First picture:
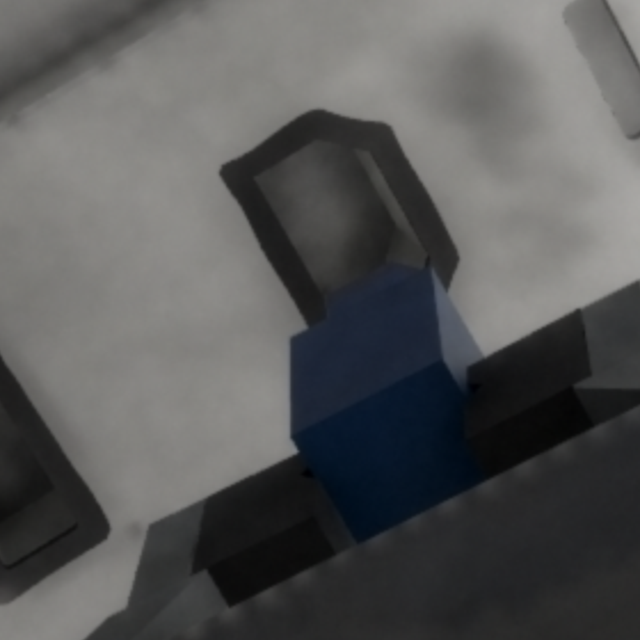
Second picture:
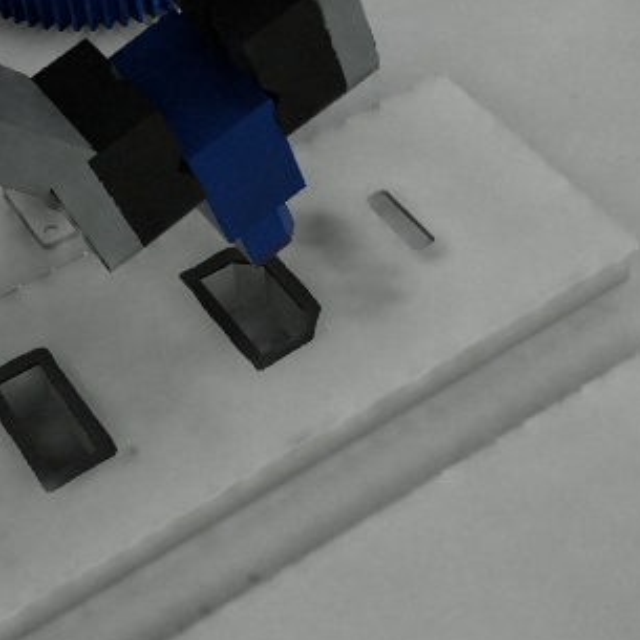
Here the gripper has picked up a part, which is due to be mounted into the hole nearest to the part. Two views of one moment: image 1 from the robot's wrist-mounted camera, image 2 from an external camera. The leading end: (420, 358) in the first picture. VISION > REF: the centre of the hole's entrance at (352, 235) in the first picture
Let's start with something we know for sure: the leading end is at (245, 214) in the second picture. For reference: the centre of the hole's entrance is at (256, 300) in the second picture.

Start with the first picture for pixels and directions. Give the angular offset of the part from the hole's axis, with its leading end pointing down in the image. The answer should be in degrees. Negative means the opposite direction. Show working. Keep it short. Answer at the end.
Leading end at (420, 358)
20 mm back along its center line: (433, 472)
If it were straight, that would be at (496, 441)
The difference has a component of 28.3 px down in the image
At about 13.17 px/mm, that's 28.3 / 13.17 = 2.1 mm
Its back end leans asin(2.1 / 20) = 6° that way, so its leading end points up in the image
Answer: -6

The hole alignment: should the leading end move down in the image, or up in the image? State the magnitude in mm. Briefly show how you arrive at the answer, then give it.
Leading end at (420, 358), hole at (352, 235)
Gap along the axis ≈ 23.1 mm
Pushed straight in, it lands at (349, 279)
Its miss has a component of 43.5 px down in the image
Scale that way ≈ 11.03 px/mm
Offset = 43.5 / 11.03 = 3.9 mm
Answer: up, 3.9 mm
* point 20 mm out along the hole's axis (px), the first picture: (414, 299)
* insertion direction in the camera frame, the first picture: [-0.25, -0.21, 0.94]
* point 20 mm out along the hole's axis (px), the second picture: (247, 209)
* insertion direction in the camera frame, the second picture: [0.08, 0.55, 0.83]
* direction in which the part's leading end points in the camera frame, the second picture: [0.29, 0.42, 0.86]
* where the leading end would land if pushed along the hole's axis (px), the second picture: (256, 320)
